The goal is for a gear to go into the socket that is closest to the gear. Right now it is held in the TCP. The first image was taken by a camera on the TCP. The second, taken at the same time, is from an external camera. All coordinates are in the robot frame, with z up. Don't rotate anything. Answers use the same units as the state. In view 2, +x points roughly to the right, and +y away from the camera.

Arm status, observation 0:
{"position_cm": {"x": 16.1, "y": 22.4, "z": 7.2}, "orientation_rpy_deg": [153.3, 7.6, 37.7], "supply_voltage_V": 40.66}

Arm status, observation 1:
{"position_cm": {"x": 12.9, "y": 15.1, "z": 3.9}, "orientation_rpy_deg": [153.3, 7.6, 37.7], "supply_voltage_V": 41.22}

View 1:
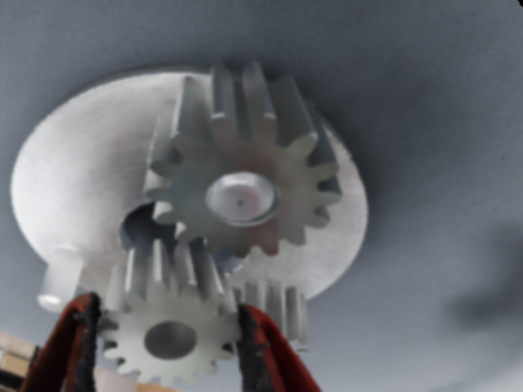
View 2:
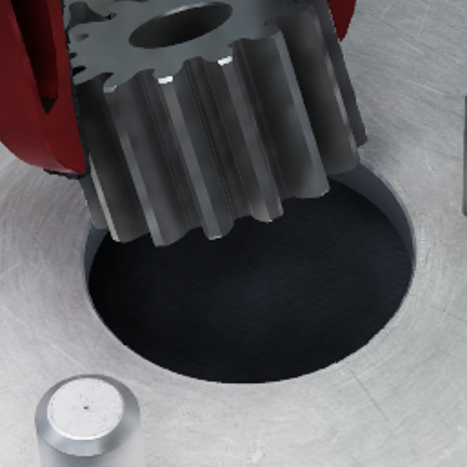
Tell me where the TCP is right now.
{"x": 12.9, "y": 15.1, "z": 3.9}
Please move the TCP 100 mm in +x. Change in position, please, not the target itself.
{"x": 10.0, "y": 0.0, "z": 0.0}
